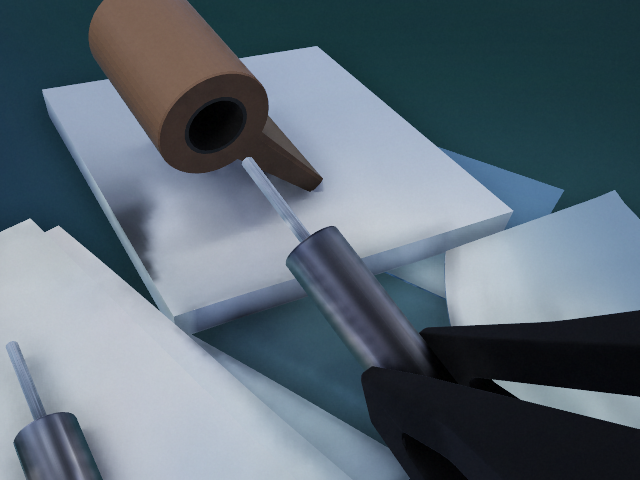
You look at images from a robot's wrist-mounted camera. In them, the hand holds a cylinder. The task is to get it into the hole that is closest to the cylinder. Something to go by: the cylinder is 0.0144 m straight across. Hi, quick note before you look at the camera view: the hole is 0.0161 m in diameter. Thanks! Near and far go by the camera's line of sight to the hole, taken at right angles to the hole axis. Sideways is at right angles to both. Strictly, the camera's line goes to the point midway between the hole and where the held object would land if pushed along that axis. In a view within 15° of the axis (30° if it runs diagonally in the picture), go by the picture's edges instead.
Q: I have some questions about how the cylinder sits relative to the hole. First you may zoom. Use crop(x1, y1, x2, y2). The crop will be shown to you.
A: crop(100, 10, 470, 380)
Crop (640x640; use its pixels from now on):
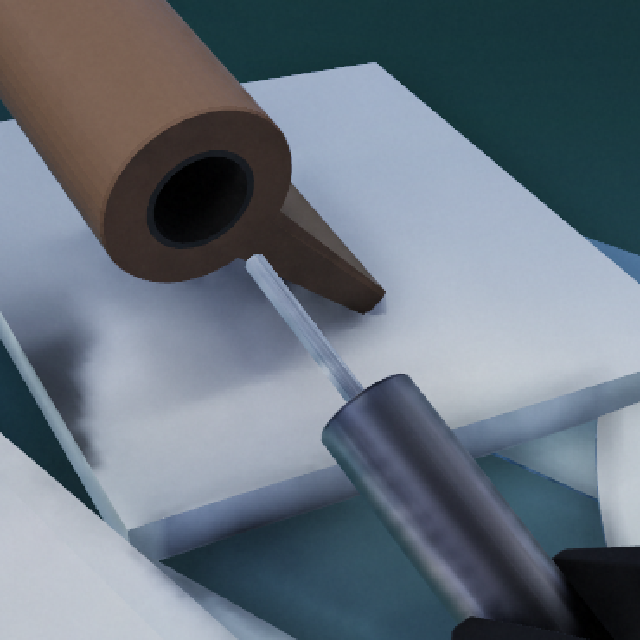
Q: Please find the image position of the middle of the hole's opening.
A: (201, 201)
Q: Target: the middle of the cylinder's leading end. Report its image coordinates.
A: (252, 259)
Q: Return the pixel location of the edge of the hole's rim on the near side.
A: (177, 171)
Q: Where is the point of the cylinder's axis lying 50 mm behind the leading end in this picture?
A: (472, 548)
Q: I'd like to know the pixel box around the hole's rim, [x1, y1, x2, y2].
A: [153, 156, 247, 243]
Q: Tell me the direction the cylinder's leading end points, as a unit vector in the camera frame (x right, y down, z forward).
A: [-0.59, -0.77, 0.26]
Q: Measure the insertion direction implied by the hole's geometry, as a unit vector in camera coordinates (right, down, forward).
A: [-0.55, -0.68, 0.49]
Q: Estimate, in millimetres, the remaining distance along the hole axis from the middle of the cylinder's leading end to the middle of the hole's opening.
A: 21 mm
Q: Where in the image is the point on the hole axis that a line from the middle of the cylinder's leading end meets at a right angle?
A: (270, 289)
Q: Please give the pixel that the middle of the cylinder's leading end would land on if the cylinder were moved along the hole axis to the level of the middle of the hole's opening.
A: (181, 169)
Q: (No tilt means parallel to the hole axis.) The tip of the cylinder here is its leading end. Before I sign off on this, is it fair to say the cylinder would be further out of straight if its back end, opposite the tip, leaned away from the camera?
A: Yes
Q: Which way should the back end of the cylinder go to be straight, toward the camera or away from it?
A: Toward the camera, by 14°.
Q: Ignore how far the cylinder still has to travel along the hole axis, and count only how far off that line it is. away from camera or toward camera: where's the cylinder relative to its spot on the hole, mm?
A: toward camera, 8 mm
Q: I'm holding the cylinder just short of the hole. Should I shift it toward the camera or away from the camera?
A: I should shift it away from the camera.
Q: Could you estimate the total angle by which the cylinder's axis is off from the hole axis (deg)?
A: 14 degrees
